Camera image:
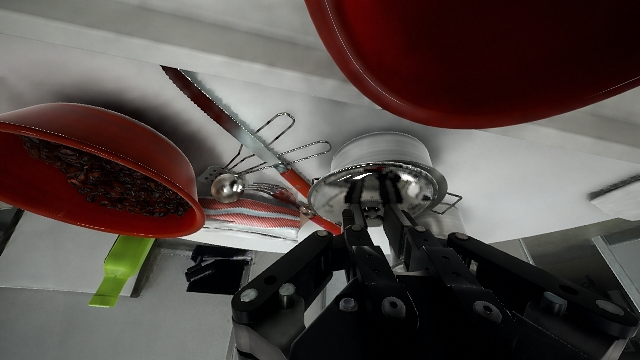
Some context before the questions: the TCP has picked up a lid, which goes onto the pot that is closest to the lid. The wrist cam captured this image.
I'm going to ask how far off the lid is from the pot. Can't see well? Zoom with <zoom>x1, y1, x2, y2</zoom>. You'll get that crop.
<zoom>260, 30, 590, 360</zoom>
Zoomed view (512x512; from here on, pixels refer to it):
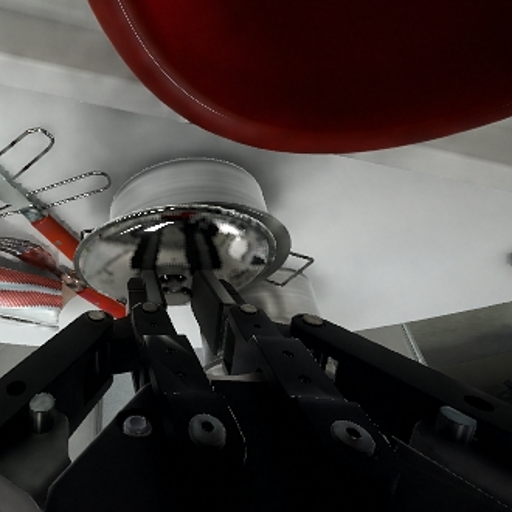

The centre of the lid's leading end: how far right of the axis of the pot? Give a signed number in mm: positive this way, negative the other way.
-10

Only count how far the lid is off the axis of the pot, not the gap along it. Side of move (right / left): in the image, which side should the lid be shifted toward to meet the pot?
Right
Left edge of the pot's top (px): (100, 271)
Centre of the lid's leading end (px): (169, 262)
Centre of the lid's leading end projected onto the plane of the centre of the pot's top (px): (168, 246)
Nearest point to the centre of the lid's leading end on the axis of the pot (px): (191, 278)

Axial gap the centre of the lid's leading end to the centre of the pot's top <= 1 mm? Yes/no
No

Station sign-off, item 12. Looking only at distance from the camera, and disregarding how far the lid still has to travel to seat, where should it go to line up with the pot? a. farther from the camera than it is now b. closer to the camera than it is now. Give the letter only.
a
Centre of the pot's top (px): (189, 263)
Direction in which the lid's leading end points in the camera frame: [0.03, -0.83, 0.56]
